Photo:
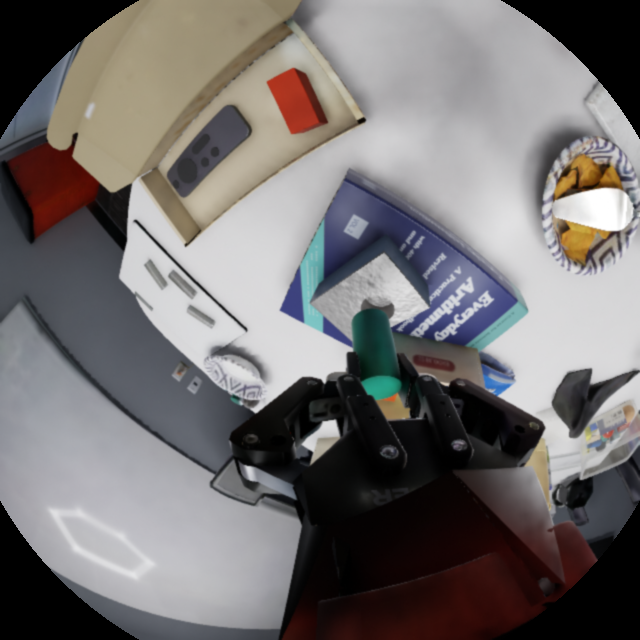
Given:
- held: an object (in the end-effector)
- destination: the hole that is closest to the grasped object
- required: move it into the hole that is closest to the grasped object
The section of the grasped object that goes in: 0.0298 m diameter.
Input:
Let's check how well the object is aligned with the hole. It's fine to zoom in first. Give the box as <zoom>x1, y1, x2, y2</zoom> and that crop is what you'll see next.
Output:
<zoom>250, 220, 450, 420</zoom>
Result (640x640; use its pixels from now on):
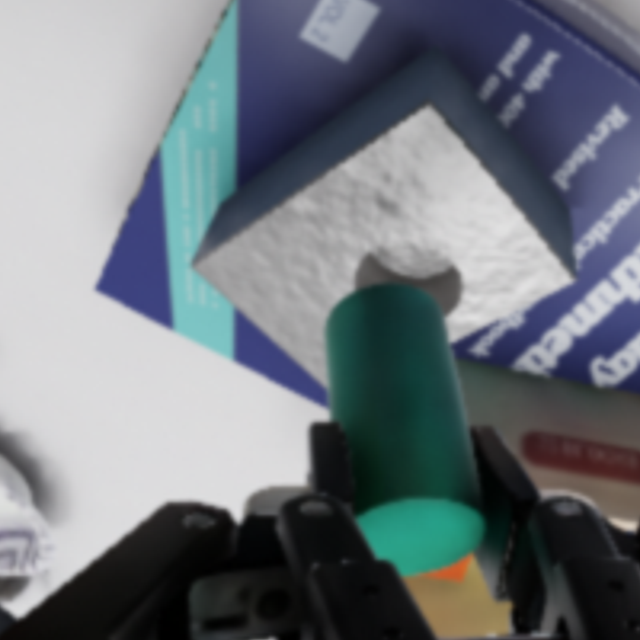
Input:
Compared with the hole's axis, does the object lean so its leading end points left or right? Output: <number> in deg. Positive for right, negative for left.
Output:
-13.2
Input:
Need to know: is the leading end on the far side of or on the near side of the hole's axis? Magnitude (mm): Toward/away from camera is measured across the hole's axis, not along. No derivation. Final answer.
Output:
16.8 mm to the near side
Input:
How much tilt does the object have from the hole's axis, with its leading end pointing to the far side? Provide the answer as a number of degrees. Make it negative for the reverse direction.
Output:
+0.3
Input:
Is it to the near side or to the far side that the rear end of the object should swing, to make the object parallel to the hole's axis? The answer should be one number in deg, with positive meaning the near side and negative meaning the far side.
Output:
-0.3
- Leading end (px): (384, 327)
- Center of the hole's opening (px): (408, 285)
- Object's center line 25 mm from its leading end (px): (396, 405)
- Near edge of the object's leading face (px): (391, 280)
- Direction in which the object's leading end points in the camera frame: [0.04, -0.68, 0.73]
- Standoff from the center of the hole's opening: 37.3 mm
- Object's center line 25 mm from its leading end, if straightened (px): (370, 403)
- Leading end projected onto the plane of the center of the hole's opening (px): (400, 237)
